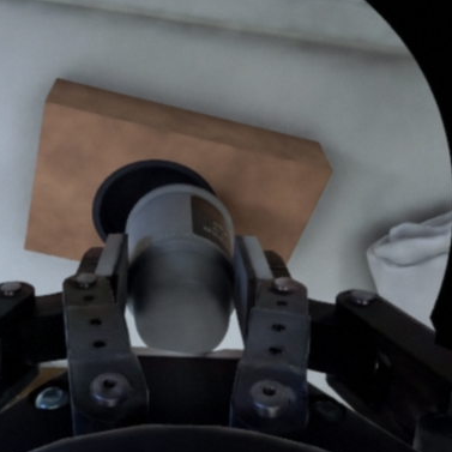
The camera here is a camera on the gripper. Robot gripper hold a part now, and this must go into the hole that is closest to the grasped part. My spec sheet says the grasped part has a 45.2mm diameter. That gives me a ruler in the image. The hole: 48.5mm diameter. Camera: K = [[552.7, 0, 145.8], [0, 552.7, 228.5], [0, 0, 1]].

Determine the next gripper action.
Swing the part's tail end 13° away from the camera, pivoting on its leading end. Move the part 10 mm left and 5 mm toward the camera. Then guide it straight in.
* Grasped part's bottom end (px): (179, 234)
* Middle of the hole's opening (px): (155, 216)
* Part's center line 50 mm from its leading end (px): (180, 290)
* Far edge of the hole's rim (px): (155, 261)
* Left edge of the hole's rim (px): (99, 215)
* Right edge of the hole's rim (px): (212, 217)
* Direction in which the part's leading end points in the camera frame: [0.04, -0.37, 0.93]
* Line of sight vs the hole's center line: 33°
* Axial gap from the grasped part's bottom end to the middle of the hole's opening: 6 mm
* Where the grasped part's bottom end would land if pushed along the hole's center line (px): (179, 225)
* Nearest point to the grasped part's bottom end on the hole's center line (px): (155, 224)
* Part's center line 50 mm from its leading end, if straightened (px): (179, 316)
